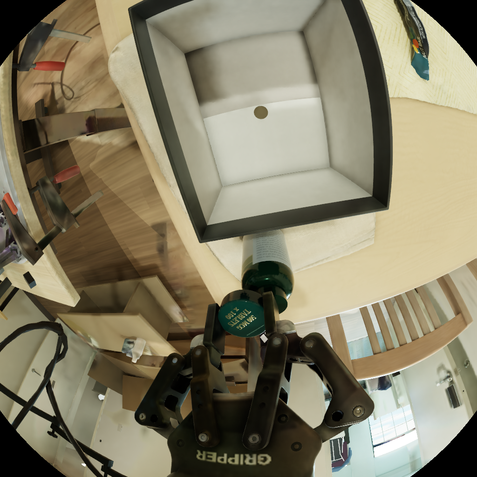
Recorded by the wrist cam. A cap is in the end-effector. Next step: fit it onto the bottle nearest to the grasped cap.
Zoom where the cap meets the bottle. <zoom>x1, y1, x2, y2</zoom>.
<zoom>170, 240, 340, 410</zoom>
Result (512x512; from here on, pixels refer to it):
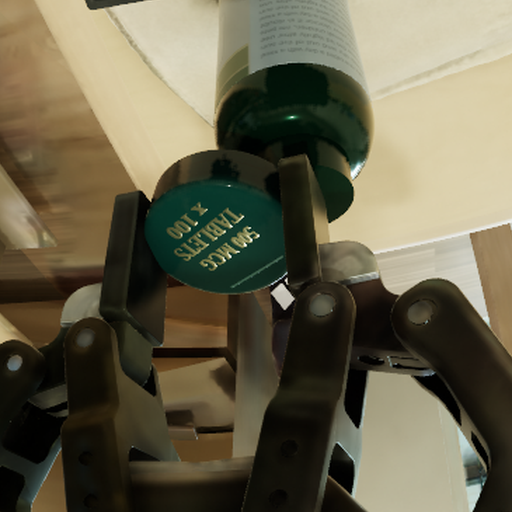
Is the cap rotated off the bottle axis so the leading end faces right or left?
right
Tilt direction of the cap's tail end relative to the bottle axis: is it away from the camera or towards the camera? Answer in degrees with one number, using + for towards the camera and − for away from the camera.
13
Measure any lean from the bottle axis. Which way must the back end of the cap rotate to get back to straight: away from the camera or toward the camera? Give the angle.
Away from the camera, 13°
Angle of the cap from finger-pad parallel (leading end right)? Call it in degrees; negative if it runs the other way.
2
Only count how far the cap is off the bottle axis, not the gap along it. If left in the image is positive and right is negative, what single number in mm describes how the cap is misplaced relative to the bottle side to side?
+20.0 mm
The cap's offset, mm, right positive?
-20.0 mm
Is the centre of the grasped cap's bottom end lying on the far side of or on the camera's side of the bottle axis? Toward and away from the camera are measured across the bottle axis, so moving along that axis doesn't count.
camera's side
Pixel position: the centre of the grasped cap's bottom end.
[227, 209]
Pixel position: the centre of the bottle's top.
[300, 199]
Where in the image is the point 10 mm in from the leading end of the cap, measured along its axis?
[222, 233]
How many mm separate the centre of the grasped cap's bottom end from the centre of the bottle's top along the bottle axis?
6.6 mm
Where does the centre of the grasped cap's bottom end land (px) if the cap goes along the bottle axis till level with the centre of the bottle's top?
[227, 190]
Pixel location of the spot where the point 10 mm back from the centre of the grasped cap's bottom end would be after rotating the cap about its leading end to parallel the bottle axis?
[226, 239]
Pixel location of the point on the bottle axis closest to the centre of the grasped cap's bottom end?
[301, 218]
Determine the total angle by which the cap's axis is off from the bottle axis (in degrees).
14°
